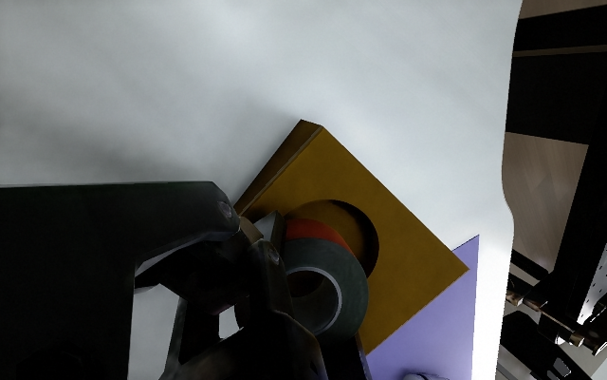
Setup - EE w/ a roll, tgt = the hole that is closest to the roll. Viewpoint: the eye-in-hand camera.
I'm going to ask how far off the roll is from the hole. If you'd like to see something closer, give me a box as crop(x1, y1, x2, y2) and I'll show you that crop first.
crop(150, 80, 450, 380)
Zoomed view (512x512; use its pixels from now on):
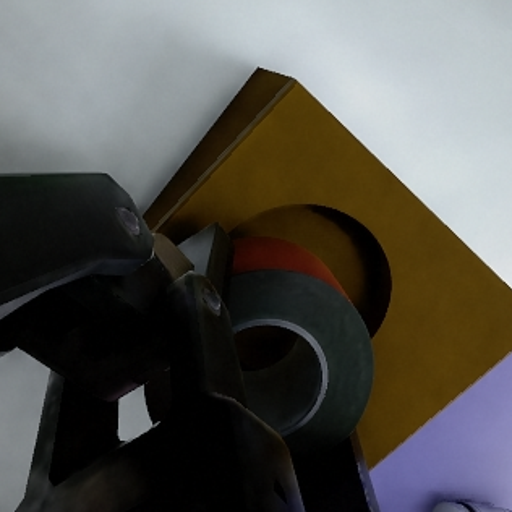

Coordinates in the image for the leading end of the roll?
(252, 326)

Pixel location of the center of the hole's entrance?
(297, 294)

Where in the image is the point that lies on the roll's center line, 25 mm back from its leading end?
(263, 379)

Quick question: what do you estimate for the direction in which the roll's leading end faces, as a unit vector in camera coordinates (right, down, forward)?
[-0.12, -0.19, 0.98]

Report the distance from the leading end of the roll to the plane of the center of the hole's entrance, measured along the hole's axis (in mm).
5.6 mm

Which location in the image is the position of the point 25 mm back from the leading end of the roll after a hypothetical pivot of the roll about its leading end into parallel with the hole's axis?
(250, 387)

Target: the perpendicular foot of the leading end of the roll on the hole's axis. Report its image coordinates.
(298, 304)

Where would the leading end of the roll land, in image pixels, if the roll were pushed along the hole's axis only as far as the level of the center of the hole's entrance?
(252, 316)

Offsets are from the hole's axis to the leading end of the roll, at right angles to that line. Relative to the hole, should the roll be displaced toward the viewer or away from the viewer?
Toward the viewer

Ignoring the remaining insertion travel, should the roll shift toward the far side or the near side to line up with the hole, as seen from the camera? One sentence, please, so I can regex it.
It should shift toward the near side.

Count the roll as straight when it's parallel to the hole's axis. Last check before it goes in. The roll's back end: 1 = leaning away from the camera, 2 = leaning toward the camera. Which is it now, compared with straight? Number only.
2

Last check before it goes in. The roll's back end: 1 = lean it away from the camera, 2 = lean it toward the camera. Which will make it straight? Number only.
1

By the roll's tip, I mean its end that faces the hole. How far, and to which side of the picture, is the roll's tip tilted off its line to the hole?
7° to the left

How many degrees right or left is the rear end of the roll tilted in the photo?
7° right.
